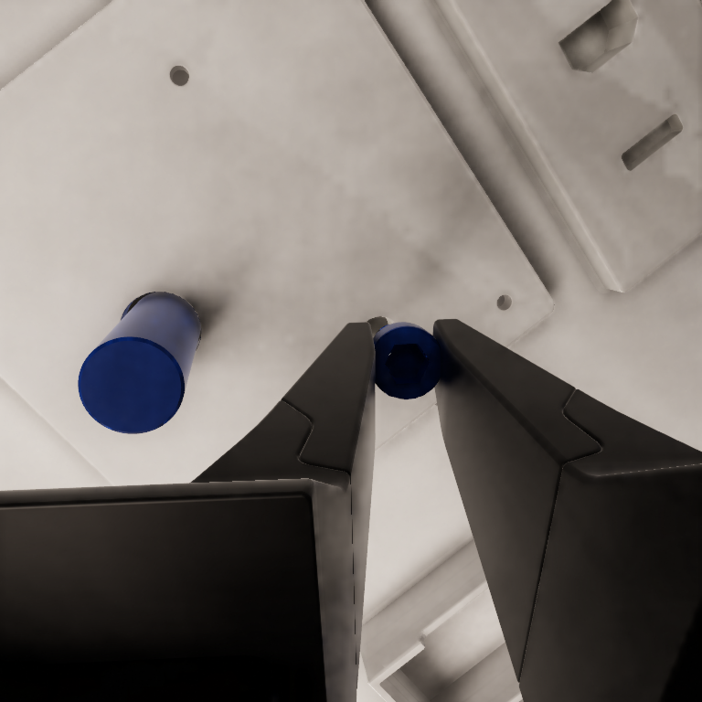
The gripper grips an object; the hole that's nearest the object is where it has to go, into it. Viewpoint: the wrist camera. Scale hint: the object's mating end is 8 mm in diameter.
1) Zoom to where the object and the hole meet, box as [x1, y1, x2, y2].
[350, 280, 480, 410]
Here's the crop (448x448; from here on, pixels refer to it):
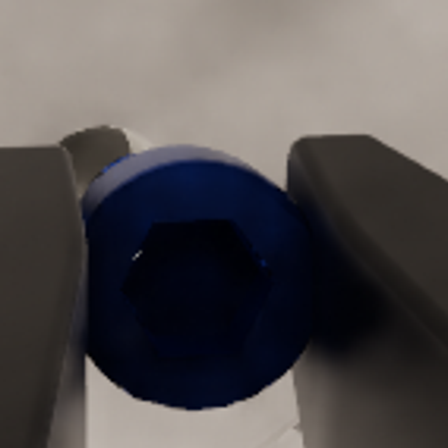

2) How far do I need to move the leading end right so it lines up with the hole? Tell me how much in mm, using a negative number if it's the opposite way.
+0.6

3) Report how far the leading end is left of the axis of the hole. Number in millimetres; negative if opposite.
+0.6

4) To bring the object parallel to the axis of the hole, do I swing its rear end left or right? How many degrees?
Right, 9 degrees

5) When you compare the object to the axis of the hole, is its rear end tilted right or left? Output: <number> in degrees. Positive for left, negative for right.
+9

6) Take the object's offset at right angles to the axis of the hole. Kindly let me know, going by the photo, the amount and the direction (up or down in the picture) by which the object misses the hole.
Up, 1.6 mm

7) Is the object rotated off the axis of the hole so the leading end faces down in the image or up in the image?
Down

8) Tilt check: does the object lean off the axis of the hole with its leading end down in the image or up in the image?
Down

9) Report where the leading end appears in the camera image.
[144, 216]

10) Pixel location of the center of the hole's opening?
[100, 190]

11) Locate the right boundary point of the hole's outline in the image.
[164, 188]

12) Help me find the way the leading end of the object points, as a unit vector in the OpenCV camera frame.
[-0.02, -0.14, 0.99]

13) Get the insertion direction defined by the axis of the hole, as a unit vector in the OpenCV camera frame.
[-0.18, -0.24, 0.95]

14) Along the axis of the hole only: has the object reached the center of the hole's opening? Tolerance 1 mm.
No

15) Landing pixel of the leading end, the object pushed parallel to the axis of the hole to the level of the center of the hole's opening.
[93, 167]

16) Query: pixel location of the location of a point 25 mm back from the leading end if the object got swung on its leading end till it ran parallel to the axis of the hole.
[266, 329]
